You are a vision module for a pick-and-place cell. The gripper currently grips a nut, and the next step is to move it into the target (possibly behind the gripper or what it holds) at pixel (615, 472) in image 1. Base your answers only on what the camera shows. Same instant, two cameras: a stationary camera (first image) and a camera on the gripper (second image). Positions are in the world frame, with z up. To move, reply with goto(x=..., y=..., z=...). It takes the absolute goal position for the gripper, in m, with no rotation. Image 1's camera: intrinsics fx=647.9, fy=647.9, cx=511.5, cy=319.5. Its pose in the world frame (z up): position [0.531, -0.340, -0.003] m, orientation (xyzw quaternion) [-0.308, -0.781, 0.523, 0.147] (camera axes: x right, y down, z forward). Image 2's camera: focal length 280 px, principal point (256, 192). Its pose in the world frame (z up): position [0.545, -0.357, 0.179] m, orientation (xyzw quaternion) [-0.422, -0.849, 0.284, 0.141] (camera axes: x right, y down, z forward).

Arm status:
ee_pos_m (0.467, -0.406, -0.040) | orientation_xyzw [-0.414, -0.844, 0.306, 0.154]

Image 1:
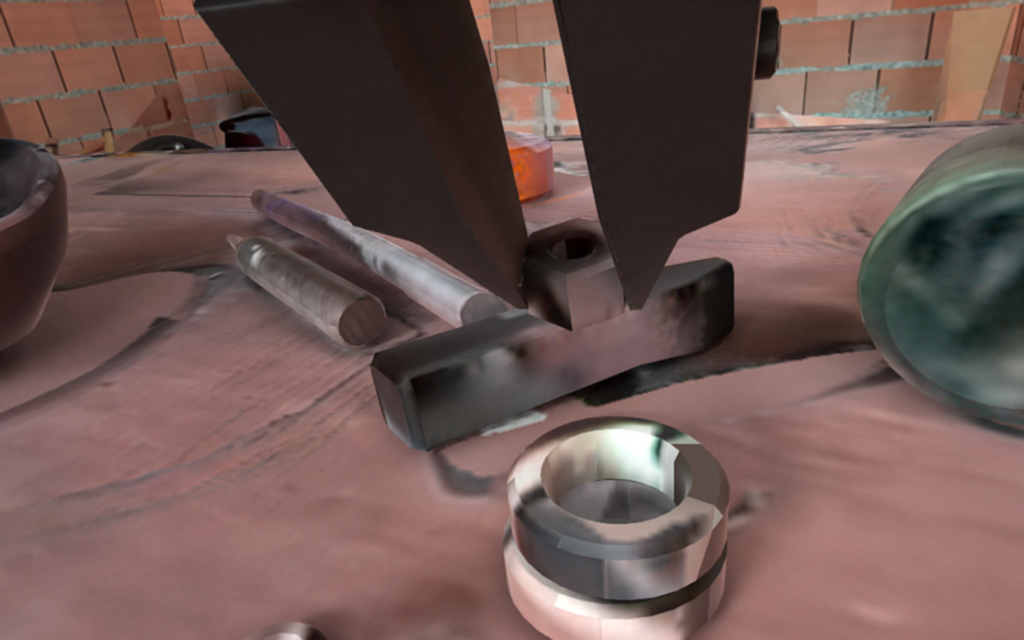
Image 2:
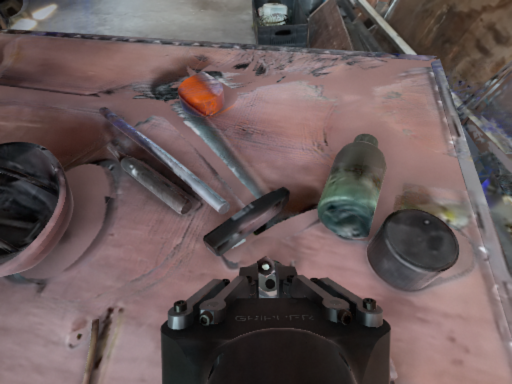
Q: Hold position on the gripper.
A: goto(x=0.467, y=-0.406, z=-0.040)

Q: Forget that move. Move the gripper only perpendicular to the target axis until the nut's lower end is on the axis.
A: goto(x=0.462, y=-0.405, z=-0.040)
